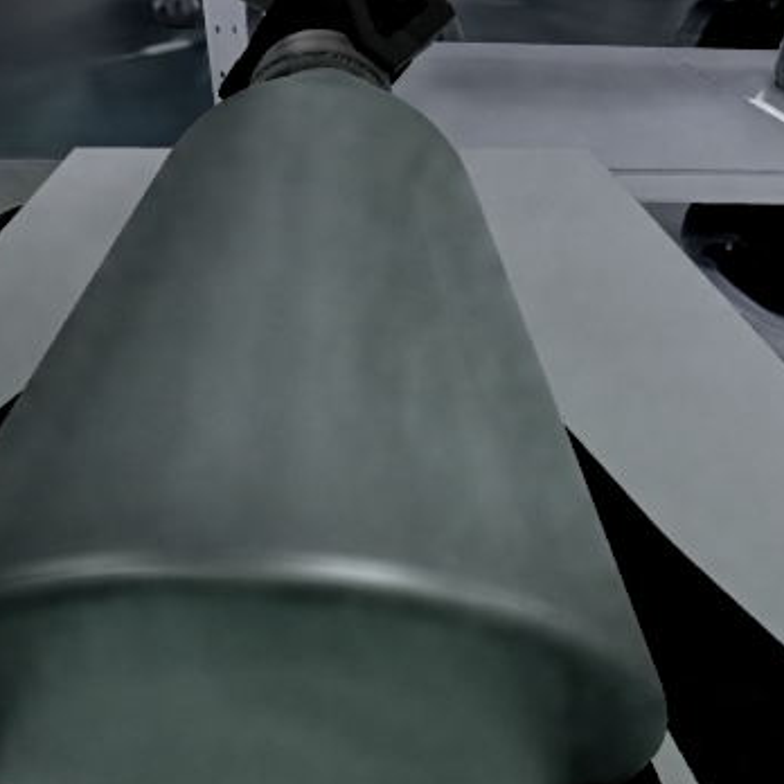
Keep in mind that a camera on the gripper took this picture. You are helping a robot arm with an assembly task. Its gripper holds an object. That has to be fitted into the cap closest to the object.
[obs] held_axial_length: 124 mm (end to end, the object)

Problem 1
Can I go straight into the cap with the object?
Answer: Not yet. Move the object 2.4 mm left and 2.8 mm to the far side. Then slide it straight in.
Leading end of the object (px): (324, 132)
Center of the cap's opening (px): (317, 132)
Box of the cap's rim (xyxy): [243, 62, 391, 193]
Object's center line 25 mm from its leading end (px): (320, 176)
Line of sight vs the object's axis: 28 degrees
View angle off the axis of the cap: 28 degrees
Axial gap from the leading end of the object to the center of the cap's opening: 4.6 mm
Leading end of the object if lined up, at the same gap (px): (316, 139)
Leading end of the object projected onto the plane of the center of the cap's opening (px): (325, 125)
